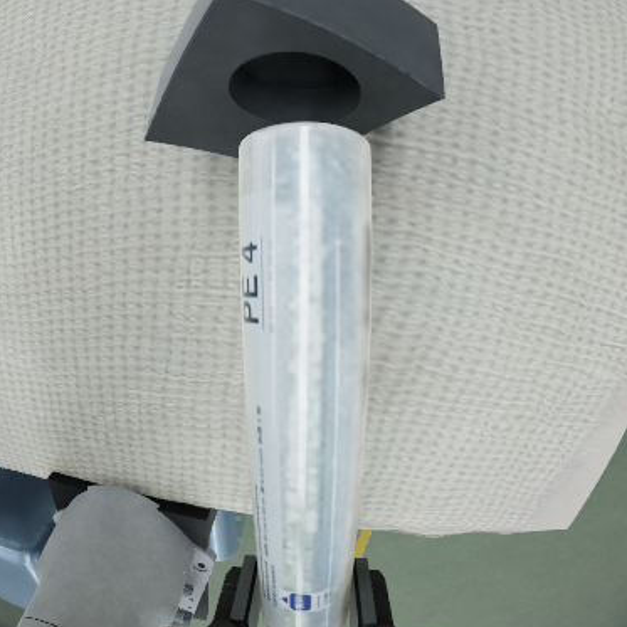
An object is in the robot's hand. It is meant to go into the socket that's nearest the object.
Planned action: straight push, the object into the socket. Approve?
No. Tilt the object's rear end 6 degrees left and 9 degrees to the near side, pivoting on its leading end. Shift the object 4.5 mm left. Then push it straight in.

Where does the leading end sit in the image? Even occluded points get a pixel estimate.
[304, 144]

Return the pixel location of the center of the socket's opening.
[294, 92]

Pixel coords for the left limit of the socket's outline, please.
[228, 90]

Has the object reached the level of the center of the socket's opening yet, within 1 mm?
No

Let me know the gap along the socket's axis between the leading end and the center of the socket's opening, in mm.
20.7 mm

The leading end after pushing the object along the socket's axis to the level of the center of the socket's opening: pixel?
[309, 93]

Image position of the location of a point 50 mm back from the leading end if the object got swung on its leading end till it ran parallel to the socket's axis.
[289, 305]

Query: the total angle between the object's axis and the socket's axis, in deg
11 degrees
